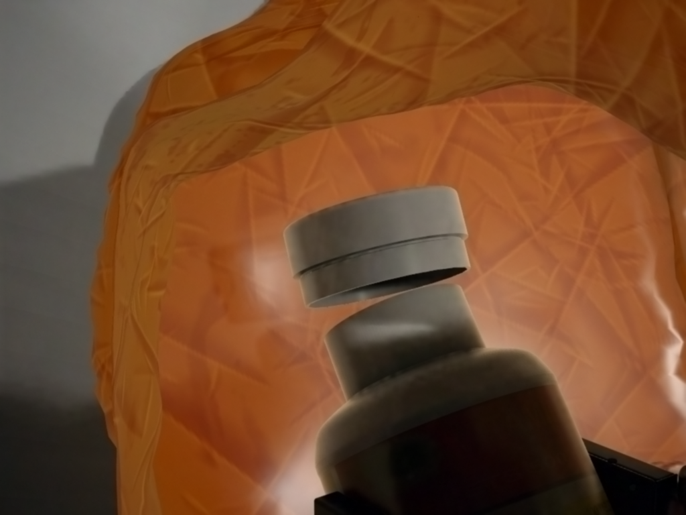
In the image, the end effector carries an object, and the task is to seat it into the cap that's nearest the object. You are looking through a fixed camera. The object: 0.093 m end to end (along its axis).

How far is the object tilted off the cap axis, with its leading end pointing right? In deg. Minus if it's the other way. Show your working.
Leading end at (393, 315)
30 mm back along its center line: (443, 443)
If it were straight, that would be at (425, 448)
The difference has a component of 18.7 px right
At about 4.62 px/mm, that's 18.7 / 4.62 = 4.0 mm
Its rear end leans asin(4.0 / 30) = 8° that way, so its leading end points left
So: -8
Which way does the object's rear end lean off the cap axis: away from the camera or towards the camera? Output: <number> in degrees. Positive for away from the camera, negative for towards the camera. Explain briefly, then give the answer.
If it were straight, the object would be seen about 86° from end-on
It's seen about 77° from end-on
Its rear end leans 86 - 77 = 9° towards the camera, so its leading end points away from the camera
So: -9
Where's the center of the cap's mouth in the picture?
(387, 288)
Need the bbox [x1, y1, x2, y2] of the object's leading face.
[324, 283, 461, 345]
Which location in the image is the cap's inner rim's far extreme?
(389, 294)
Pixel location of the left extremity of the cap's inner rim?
(309, 306)
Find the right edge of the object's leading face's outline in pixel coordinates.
(461, 289)
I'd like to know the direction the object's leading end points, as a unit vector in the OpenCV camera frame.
[-0.34, -0.89, 0.30]
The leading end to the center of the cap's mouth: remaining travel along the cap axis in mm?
5.8 mm
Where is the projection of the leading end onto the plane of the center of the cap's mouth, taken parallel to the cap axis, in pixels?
(387, 290)
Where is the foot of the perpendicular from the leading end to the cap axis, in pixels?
(394, 313)
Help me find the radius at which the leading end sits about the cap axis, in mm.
4.8
